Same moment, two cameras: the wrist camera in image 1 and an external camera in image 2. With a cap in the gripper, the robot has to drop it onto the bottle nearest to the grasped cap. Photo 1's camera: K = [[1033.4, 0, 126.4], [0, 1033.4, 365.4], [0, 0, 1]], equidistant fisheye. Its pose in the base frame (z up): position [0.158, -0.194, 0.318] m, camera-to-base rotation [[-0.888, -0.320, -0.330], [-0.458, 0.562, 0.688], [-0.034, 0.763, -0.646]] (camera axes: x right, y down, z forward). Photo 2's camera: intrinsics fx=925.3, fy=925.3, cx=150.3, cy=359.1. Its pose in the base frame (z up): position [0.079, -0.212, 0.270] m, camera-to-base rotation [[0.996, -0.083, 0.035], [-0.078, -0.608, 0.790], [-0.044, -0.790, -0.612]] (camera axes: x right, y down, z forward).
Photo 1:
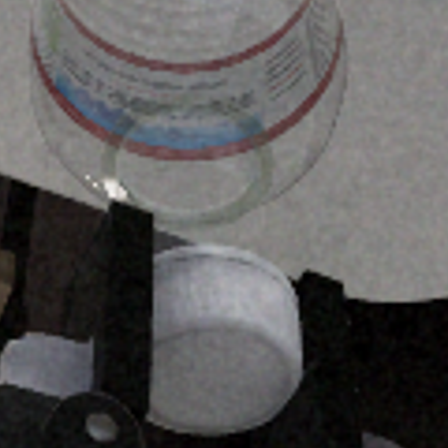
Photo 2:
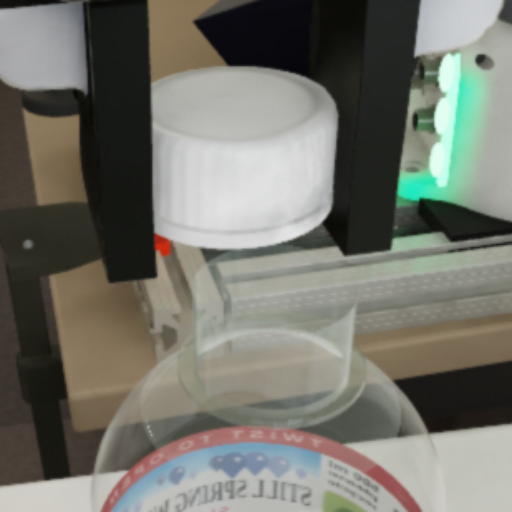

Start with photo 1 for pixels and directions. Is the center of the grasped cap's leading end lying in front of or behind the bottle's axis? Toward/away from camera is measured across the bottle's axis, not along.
Behind

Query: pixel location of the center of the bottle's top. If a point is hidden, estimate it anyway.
(188, 169)

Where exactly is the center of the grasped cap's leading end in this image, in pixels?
(206, 310)

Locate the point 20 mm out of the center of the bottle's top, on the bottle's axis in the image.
(189, 249)

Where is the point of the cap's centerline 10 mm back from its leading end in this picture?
(207, 358)

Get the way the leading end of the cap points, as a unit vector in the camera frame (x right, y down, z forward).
[0.04, -0.75, 0.66]

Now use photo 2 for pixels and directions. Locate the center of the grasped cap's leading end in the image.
(231, 198)

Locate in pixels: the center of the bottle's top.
(270, 359)

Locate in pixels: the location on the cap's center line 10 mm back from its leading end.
(232, 133)

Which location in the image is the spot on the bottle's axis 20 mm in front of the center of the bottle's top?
(275, 250)

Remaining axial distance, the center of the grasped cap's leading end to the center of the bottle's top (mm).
26.4 mm

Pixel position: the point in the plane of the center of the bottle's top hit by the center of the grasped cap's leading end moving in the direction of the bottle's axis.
(230, 344)

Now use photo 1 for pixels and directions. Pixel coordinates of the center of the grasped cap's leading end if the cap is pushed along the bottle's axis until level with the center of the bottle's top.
(203, 200)
